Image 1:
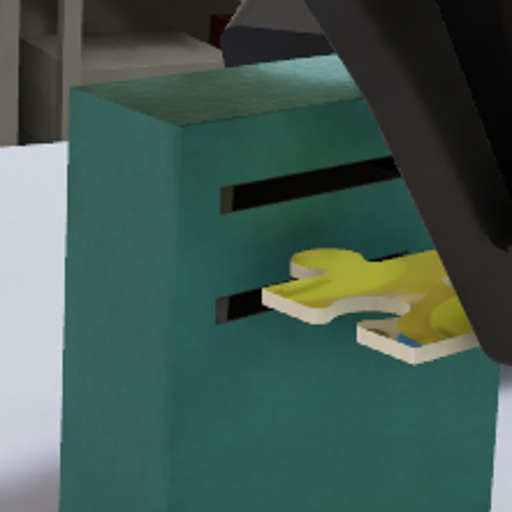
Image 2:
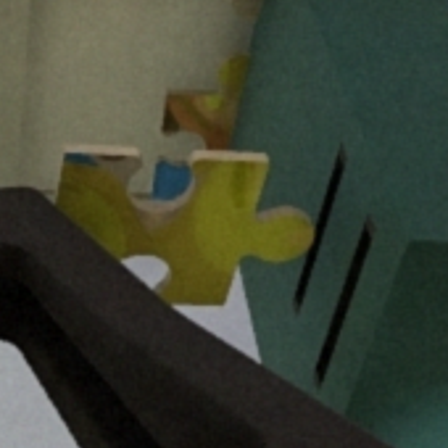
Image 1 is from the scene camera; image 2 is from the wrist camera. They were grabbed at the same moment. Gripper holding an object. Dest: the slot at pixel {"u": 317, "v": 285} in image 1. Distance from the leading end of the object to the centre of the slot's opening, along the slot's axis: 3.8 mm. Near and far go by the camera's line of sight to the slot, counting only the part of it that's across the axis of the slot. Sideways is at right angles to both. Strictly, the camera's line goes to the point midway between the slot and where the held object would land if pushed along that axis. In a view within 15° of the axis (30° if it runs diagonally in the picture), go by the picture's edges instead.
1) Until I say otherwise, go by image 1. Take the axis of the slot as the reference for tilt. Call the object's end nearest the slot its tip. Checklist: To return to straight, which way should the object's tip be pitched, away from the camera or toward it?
The tip should be pitched 4° toward the camera.

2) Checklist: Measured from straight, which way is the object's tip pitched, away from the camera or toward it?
The tip is pitched 4° away from the camera.

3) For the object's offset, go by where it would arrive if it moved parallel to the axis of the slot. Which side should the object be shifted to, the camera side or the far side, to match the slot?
The far side, 8.0 mm.

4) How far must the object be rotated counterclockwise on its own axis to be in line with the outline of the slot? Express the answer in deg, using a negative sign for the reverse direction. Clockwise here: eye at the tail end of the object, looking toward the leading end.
0

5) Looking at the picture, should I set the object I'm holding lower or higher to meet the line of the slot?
lower

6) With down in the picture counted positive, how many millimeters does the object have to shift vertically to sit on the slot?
2.8 mm

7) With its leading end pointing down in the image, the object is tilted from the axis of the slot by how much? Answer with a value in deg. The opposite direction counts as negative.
2

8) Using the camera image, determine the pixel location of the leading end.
[305, 257]

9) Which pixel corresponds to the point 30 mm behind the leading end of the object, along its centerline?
[453, 310]

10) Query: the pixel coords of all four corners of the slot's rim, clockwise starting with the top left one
[228, 296], [398, 253], [397, 275], [227, 320]

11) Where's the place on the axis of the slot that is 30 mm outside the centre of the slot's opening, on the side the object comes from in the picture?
[467, 350]

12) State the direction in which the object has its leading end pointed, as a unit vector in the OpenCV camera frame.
[-0.71, -0.11, 0.69]

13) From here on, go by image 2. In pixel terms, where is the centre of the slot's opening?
[318, 234]

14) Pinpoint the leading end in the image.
[311, 235]

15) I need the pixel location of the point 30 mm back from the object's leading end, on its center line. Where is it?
[114, 228]

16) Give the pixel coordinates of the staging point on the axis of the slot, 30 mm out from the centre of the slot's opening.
[129, 226]

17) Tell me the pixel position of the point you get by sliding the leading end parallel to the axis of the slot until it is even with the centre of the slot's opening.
[336, 236]

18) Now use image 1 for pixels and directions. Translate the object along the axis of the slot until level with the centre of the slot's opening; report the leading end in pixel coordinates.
[287, 250]

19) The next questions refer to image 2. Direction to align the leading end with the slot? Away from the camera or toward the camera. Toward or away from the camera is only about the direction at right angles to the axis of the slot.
away

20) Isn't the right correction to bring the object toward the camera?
No

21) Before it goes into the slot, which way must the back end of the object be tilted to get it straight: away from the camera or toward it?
The back end must be tilted 4° away from the camera.
